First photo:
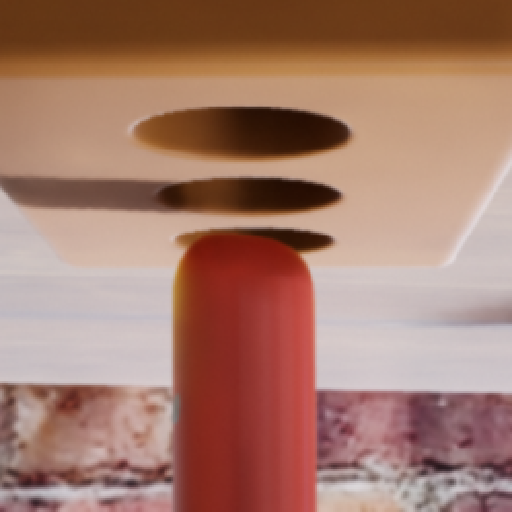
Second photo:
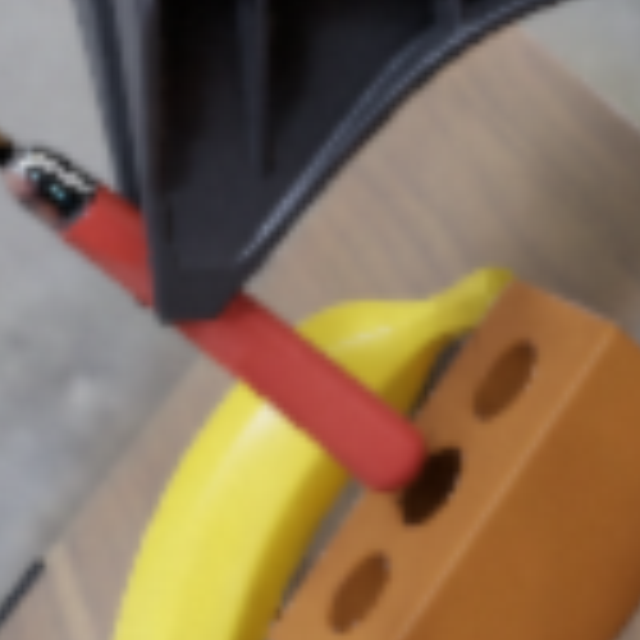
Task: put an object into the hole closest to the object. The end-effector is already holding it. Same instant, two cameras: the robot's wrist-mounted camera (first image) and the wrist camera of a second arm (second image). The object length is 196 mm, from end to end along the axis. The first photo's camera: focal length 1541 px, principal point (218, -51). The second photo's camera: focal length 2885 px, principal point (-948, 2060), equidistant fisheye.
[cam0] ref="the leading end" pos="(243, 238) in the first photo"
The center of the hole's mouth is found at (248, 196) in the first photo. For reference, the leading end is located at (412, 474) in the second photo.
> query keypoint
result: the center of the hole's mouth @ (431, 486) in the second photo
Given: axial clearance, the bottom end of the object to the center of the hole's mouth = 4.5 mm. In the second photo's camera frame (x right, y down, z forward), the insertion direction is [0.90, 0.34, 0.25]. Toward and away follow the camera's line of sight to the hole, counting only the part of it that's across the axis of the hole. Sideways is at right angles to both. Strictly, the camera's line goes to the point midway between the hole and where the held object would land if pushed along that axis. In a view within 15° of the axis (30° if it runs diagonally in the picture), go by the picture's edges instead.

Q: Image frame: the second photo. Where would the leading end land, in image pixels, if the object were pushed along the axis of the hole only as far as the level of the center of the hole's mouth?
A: (429, 487)
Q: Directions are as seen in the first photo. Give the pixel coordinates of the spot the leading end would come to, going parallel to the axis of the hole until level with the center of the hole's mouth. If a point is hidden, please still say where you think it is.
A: (243, 197)
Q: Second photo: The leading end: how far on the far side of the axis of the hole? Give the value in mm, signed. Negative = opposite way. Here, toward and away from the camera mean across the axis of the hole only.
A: 0.5
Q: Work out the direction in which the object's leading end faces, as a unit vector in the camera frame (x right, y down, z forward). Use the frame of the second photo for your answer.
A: [0.85, 0.45, 0.26]
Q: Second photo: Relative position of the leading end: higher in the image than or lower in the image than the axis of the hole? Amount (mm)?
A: 0.4 mm lower
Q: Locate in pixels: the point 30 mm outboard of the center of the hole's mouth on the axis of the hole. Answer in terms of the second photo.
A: (316, 404)
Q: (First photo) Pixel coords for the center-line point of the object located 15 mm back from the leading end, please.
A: (232, 380)
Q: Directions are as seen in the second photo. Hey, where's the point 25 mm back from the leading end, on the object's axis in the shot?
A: (321, 396)
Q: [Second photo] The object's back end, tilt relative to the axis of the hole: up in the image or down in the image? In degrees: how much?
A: 5.3° up
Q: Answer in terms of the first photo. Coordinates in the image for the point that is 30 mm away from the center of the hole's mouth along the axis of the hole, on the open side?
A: (248, 489)
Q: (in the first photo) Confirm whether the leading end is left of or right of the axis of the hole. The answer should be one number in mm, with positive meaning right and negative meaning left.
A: -0.5
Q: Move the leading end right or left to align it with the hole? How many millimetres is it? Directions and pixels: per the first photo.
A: 0.5 mm right
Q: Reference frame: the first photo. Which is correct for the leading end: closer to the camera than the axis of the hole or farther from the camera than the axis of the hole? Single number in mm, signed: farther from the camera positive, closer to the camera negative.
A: 0.4
